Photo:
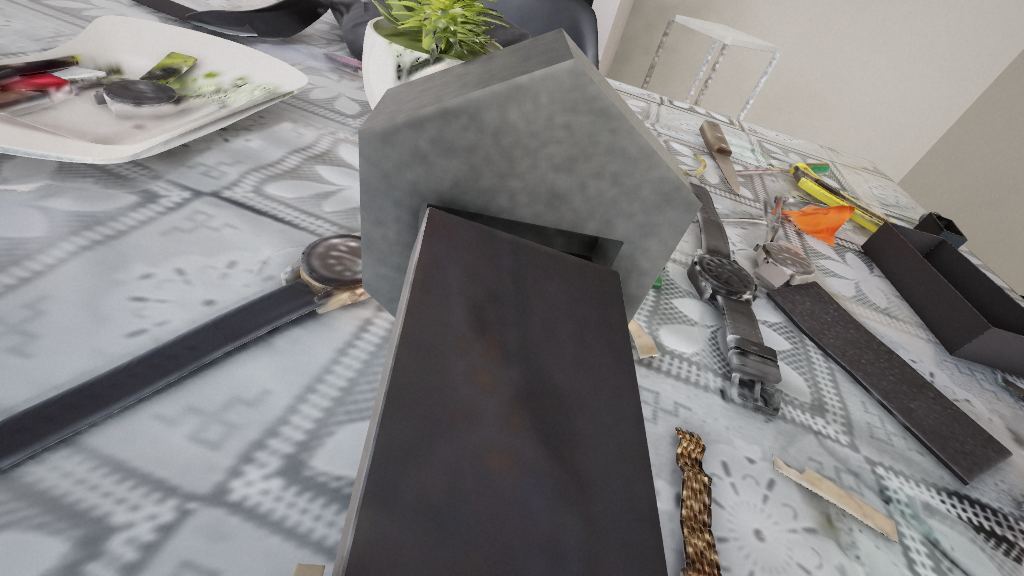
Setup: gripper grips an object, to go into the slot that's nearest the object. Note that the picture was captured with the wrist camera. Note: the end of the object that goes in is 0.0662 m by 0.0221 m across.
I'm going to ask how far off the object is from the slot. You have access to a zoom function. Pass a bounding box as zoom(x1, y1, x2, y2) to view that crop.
zoom(250, 6, 820, 576)
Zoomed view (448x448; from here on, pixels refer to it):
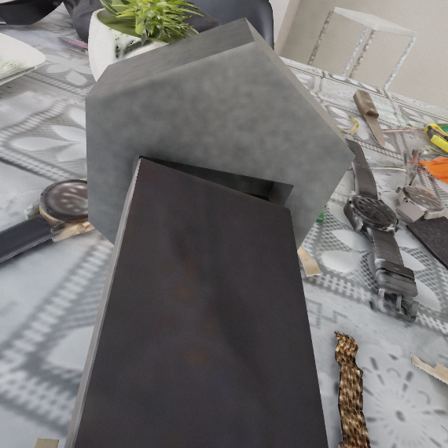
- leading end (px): [209, 200]
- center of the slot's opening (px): [210, 192]
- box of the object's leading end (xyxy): [127, 156, 290, 234]
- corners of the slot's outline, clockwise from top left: [133, 154], [294, 185], [274, 224], [129, 199]
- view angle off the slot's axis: 37 degrees
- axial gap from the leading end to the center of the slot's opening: 5.2 mm
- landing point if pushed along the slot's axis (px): [209, 192]
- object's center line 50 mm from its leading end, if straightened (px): [210, 302]
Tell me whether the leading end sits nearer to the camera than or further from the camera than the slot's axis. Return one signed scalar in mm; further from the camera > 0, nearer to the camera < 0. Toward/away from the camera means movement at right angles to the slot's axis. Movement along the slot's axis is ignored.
0.2
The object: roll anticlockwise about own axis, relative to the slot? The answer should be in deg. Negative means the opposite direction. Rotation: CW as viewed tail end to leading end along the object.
-11
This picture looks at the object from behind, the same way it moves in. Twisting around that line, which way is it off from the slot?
Clockwise.
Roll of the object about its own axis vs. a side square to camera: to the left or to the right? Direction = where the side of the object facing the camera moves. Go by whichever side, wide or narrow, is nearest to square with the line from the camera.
right
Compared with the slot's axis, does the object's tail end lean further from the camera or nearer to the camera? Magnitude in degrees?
further, 10 degrees
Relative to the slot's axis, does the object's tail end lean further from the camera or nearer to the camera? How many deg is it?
further, 10 degrees
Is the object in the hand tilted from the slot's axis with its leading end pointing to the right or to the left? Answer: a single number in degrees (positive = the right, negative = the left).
3
